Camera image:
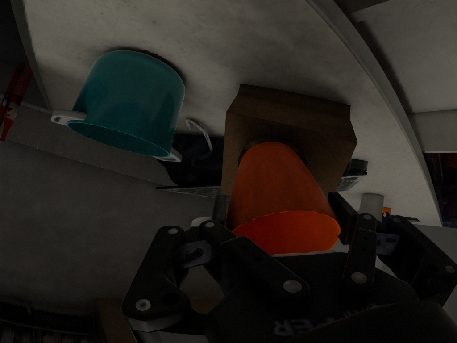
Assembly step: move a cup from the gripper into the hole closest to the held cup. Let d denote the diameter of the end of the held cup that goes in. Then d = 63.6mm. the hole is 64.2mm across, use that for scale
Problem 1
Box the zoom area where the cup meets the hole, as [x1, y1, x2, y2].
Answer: [190, 60, 410, 280]
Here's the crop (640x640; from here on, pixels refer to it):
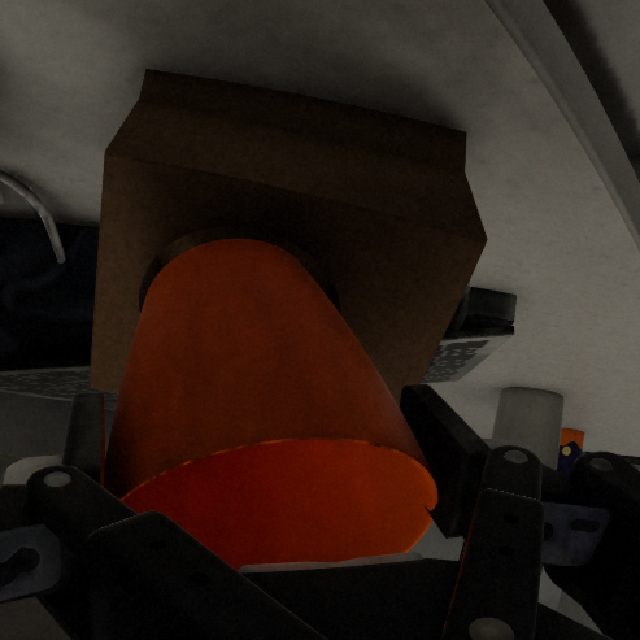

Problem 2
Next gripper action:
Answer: Swing the cup's rear end 16° left, pivoting on its leading end. Shift the cup 3.4 mm right and 8.6 mm farther from the camera. Then guide it straight in.
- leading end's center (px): (229, 305)
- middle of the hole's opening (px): (238, 315)
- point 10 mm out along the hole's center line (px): (234, 335)
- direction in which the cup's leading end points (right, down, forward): [0.00, -0.68, 0.73]
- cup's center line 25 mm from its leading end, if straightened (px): (216, 361)
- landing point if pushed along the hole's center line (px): (232, 291)
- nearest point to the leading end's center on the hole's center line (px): (235, 329)
